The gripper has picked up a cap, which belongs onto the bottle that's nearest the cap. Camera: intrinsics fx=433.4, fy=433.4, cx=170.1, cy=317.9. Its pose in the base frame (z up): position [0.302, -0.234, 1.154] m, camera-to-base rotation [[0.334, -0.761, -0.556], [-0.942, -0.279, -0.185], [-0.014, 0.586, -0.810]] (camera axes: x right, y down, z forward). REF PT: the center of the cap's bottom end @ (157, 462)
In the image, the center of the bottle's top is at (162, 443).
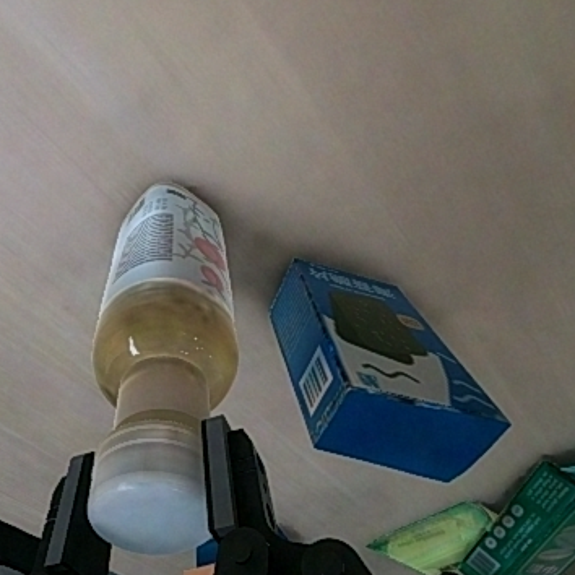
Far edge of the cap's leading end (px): (156, 499)

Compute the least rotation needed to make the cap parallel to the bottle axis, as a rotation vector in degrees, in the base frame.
[1, -1, 0]
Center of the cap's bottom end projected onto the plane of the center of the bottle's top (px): (158, 439)

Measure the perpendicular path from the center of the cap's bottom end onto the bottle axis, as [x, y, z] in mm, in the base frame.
[-1.5, -1.8, 0.0]
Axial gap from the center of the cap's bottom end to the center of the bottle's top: 9.2 mm
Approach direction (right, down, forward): [0.01, -0.59, 0.81]

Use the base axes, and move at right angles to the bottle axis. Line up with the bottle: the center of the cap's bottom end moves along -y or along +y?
-y
